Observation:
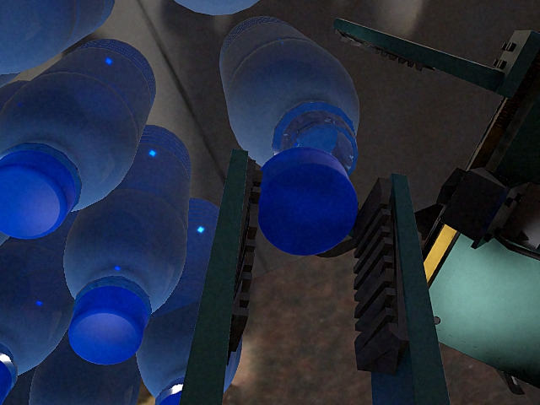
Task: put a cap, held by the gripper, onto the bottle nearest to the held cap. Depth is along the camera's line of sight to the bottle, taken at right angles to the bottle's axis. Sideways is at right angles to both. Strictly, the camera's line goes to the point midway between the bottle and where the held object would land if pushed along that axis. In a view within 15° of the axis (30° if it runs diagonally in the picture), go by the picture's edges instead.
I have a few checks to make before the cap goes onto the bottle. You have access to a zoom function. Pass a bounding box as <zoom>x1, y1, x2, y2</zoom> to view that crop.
<zoom>150, 60, 410, 320</zoom>
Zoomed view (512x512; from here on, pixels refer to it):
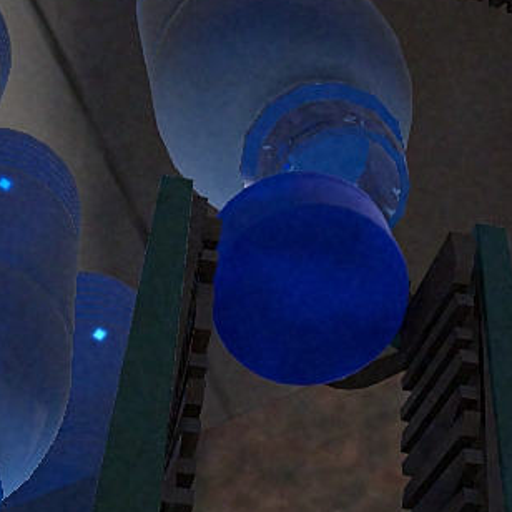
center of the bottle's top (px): [342, 192]
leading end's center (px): [296, 262]
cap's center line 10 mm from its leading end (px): [308, 291]
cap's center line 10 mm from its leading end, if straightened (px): [309, 290]
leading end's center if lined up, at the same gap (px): [378, 250]
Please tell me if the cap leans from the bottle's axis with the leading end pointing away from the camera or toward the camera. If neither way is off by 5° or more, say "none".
none
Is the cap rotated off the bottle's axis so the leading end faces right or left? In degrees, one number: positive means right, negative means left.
1.1
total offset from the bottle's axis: 13 mm
